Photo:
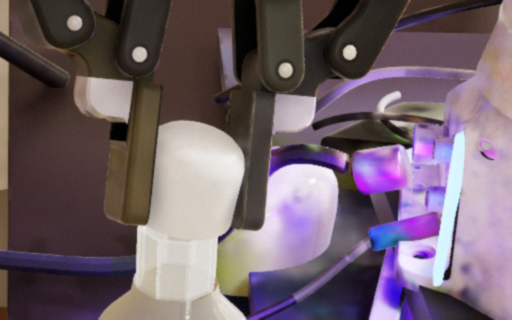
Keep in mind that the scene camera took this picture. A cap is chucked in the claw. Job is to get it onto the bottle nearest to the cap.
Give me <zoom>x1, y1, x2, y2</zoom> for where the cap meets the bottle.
<zoom>120, 130, 290, 300</zoom>
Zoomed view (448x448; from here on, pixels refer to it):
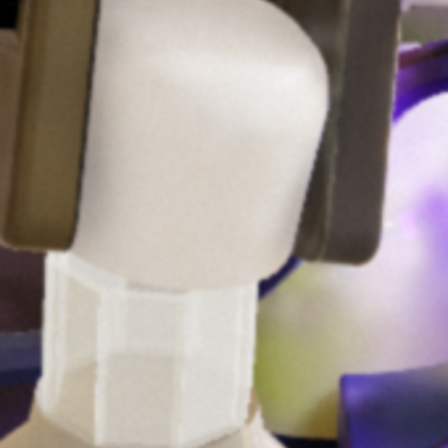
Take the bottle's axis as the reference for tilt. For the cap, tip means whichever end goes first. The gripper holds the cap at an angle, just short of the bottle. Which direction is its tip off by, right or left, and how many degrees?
Left, 11 degrees
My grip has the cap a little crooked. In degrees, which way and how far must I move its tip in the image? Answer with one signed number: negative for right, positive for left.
-11°
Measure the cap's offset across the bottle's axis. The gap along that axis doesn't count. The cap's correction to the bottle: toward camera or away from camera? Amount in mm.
Away from camera, 1.9 mm.
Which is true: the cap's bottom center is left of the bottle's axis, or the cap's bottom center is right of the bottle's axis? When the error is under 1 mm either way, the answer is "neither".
neither
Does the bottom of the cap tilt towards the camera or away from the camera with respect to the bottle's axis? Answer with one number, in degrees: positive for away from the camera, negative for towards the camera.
3
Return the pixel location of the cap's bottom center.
(158, 216)
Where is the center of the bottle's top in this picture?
(153, 248)
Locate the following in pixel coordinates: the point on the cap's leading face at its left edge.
(22, 189)
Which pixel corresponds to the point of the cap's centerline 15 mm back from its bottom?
(189, 93)
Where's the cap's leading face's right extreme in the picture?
(292, 242)
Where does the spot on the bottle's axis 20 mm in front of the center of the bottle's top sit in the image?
(159, 77)
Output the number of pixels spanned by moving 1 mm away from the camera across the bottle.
4.5
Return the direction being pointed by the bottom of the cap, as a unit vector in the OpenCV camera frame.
[-0.24, 0.85, 0.47]
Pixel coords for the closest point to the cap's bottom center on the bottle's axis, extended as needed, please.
(155, 207)
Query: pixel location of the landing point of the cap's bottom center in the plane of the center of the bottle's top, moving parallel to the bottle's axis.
(156, 257)
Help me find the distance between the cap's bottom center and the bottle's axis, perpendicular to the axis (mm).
1.9
